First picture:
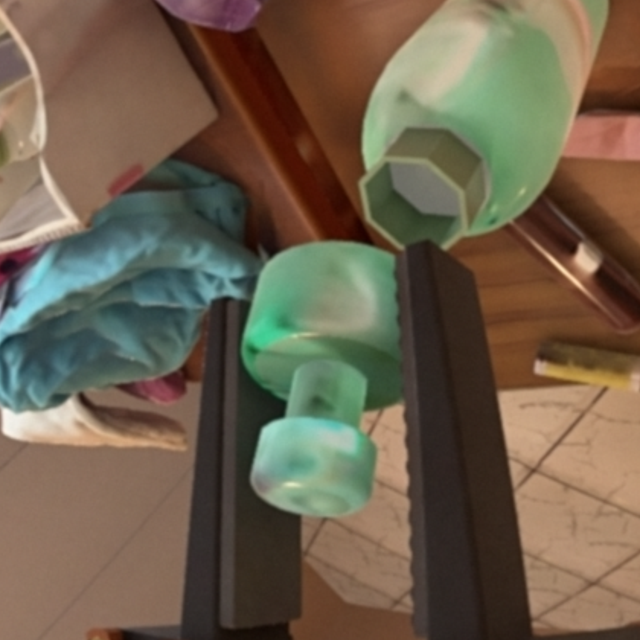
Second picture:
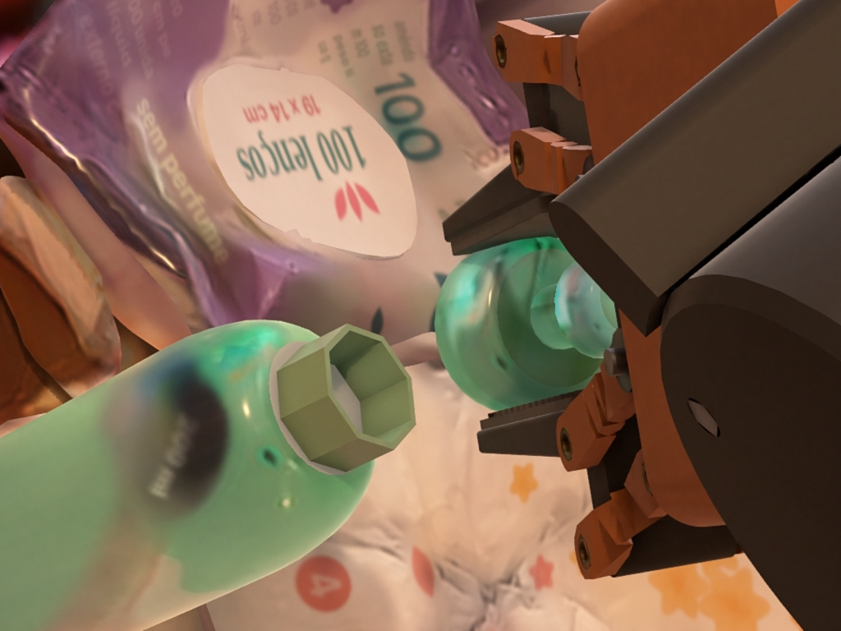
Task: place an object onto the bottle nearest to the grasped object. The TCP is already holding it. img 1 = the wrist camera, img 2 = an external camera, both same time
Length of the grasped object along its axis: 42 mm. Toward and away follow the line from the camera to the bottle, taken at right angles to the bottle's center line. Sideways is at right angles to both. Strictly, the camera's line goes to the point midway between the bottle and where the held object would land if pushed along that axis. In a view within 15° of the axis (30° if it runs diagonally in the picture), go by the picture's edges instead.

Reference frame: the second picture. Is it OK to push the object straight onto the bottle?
No. Tilt the object's tail end 7° toward the top of the picture and 20° further from the camera, pivoting on its leading end. Shift the object 1.6 mm toward the top of the picture and 1.5 mm nearer to the camera. Then push it straight on.
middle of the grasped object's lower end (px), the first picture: [345, 296]
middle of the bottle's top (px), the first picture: [412, 206]
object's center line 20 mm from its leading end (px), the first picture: [329, 386]
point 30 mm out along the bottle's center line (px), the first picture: [356, 287]
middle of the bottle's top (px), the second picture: [370, 386]
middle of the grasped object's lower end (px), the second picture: [503, 330]
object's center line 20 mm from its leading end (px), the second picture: [561, 316]
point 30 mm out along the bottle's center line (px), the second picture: [476, 334]
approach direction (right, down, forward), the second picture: [-0.72, 0.36, 0.59]
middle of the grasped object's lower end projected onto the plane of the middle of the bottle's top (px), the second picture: [378, 391]
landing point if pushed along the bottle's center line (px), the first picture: [413, 198]
